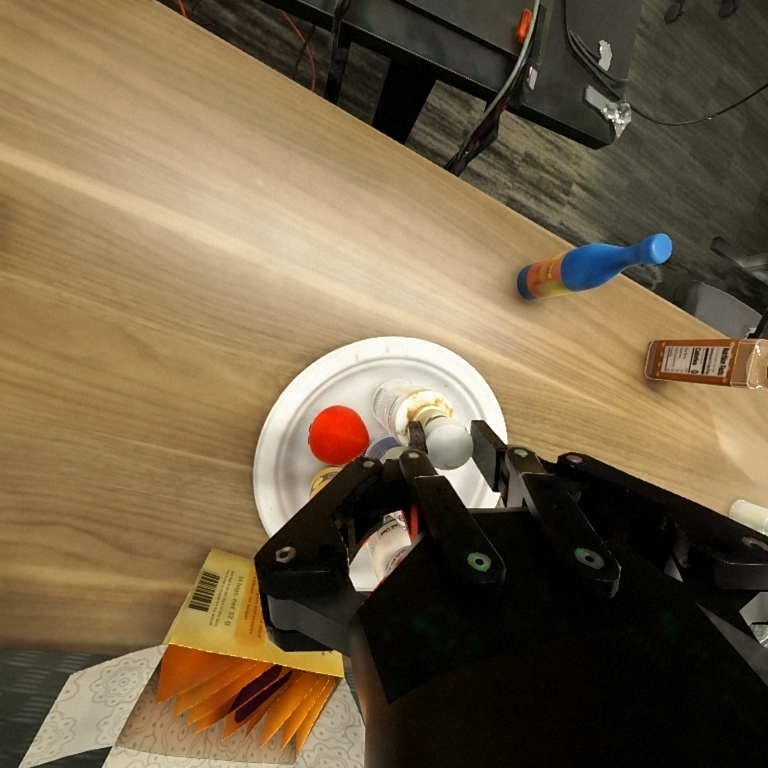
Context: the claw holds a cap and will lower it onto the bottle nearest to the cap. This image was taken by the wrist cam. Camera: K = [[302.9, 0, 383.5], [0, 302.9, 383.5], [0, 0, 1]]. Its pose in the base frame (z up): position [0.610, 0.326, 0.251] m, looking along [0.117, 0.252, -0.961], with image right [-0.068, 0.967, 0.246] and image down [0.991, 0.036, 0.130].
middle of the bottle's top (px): (439, 431)
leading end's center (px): (444, 439)
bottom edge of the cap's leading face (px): (443, 460)
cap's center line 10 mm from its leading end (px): (448, 447)
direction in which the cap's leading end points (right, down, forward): [-0.02, -0.27, 0.96]
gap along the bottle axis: 5.4 mm
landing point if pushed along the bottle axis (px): (440, 436)
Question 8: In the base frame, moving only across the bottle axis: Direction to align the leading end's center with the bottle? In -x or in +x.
-x
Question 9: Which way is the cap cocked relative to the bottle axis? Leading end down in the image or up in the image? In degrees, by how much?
up, 8°
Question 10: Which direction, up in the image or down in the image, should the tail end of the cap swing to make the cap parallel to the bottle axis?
up
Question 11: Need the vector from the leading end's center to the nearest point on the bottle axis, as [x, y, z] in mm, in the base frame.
[-2.8, -0.9, 0.0]
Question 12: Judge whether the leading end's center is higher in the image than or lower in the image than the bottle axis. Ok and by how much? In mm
lower, 2.9 mm
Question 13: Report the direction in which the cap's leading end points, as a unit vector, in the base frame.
[-0.15, 0.22, -0.96]
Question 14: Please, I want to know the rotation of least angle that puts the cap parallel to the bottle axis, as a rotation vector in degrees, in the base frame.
[-13, -9, 0]
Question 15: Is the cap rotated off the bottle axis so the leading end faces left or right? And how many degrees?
right, 13°
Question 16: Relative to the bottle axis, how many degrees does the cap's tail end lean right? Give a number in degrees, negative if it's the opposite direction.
-13
